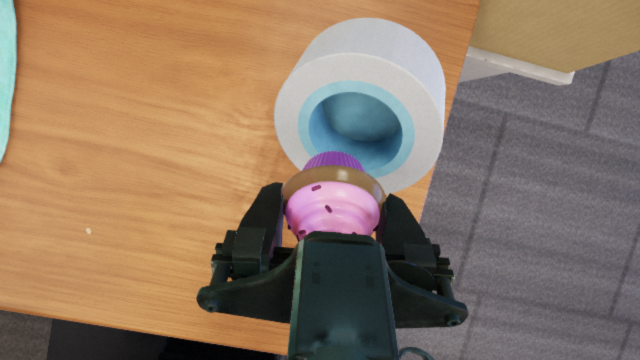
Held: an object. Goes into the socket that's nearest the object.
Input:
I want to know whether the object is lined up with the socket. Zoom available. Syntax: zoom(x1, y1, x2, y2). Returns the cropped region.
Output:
zoom(240, 30, 470, 260)
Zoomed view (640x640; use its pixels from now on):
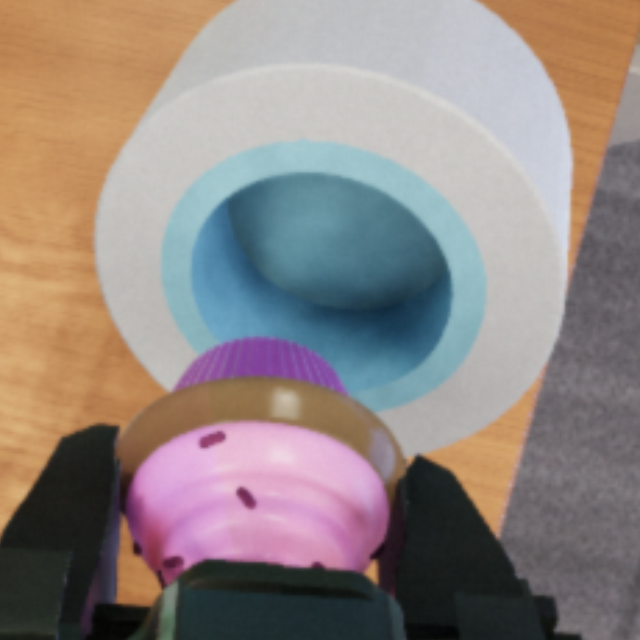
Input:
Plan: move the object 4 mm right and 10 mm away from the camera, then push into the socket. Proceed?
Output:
No. That move goes the wrong way. Swing the object's rear end 12 deg left, pivoting on its leading end. Shift the object 4 mm right and 10 mm towards the camera. Then slide it straight in.
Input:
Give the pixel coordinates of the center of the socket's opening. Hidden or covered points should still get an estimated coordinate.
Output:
(318, 291)
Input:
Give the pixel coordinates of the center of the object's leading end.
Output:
(260, 392)
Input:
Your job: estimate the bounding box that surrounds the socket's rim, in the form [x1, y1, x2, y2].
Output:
[191, 172, 452, 392]
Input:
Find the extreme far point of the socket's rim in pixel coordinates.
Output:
(285, 385)
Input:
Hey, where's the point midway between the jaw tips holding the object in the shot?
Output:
(256, 475)
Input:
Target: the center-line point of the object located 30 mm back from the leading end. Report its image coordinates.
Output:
(257, 514)
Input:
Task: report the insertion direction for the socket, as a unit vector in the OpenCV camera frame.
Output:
[0.25, -0.66, 0.71]
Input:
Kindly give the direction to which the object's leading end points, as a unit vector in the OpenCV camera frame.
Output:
[0.04, -0.72, 0.70]
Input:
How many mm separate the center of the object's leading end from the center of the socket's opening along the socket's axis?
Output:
23 mm
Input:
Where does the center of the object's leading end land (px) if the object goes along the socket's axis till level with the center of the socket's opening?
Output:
(285, 320)
